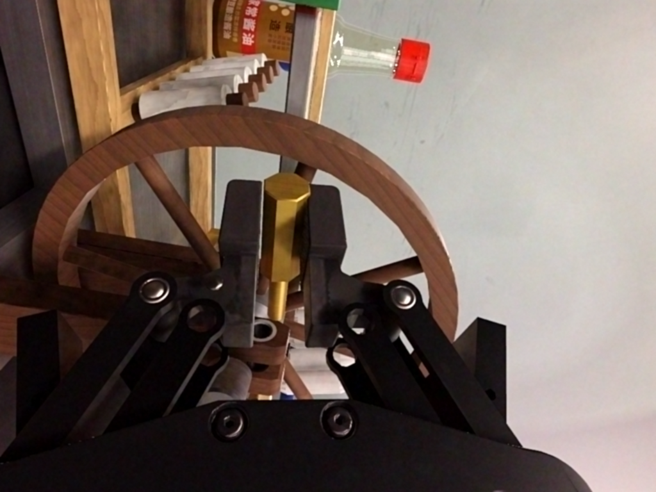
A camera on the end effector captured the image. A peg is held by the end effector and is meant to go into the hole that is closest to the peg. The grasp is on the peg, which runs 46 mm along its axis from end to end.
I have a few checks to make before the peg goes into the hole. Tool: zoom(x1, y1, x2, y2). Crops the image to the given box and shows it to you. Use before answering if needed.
zoom(200, 200, 340, 340)
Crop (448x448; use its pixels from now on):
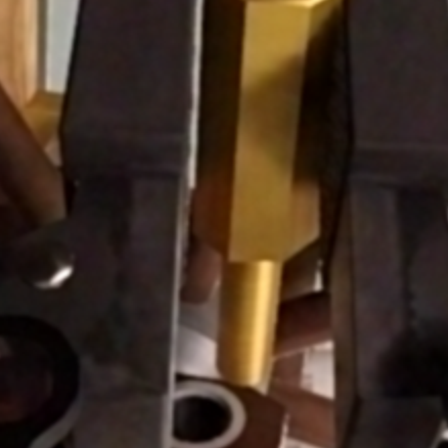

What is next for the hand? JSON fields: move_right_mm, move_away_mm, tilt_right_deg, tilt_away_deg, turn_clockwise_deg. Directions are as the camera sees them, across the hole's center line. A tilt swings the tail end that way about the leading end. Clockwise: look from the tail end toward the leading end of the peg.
{"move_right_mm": -3.9, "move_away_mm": -1.8, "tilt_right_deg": 0, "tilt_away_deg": 10, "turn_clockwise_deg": 0}
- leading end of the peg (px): (242, 369)
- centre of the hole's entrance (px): (195, 416)
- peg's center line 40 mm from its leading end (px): (272, 23)
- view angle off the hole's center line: 45°
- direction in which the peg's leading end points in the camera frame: [-0.14, 0.72, 0.68]
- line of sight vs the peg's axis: 37°
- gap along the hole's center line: 4.4 mm
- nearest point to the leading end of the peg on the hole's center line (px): (197, 380)
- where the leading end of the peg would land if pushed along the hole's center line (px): (239, 404)
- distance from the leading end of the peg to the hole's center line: 4.3 mm
